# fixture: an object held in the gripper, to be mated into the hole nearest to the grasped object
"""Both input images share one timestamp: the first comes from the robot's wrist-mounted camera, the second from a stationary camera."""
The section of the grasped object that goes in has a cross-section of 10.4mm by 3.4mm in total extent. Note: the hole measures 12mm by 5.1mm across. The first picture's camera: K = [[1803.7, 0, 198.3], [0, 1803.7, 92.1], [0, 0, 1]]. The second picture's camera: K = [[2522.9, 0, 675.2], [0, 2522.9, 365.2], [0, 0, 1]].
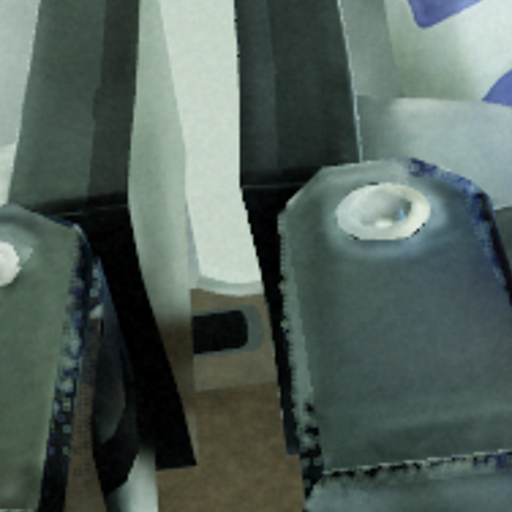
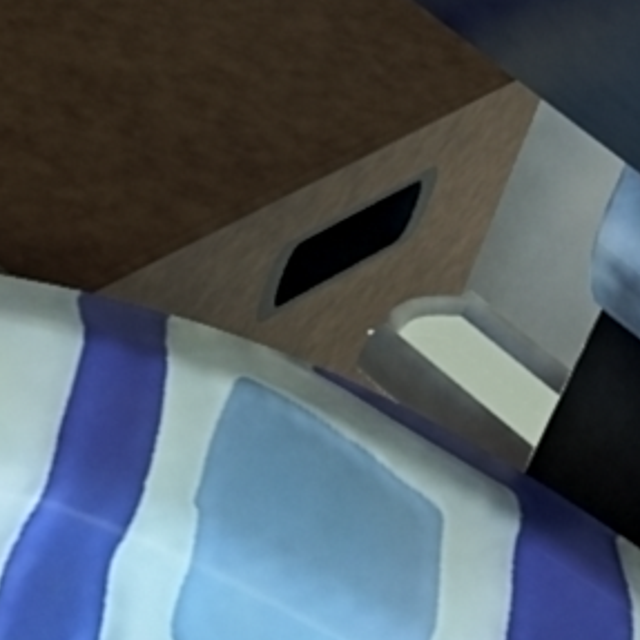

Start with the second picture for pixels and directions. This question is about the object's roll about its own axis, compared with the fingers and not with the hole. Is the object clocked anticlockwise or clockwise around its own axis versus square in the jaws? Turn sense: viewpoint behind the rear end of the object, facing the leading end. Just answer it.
Clockwise
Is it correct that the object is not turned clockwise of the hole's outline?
No
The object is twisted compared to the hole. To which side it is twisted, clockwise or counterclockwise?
Clockwise
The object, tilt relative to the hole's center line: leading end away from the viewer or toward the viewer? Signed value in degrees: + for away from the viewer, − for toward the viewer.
0.8
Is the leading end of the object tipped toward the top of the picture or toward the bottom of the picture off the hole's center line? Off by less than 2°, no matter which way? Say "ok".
ok
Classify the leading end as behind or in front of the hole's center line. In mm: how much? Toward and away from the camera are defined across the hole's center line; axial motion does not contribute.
In front, 7.3 mm
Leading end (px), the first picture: (241, 289)
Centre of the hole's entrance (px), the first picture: (180, 337)
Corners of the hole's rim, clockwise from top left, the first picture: (113, 327), (246, 308), (249, 346), (113, 365)
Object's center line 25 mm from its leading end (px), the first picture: (202, 39)
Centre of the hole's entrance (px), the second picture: (349, 242)
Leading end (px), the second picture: (397, 313)
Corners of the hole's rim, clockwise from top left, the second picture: (290, 246), (428, 174), (404, 238), (268, 312)
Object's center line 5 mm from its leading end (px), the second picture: (464, 369)
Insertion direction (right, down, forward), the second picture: [-0.76, -0.60, 0.26]
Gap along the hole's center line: 7.7 mm
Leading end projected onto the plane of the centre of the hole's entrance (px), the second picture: (294, 229)
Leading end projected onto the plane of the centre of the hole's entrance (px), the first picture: (253, 357)
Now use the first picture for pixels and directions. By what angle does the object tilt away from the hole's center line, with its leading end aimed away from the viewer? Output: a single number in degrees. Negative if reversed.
0.3
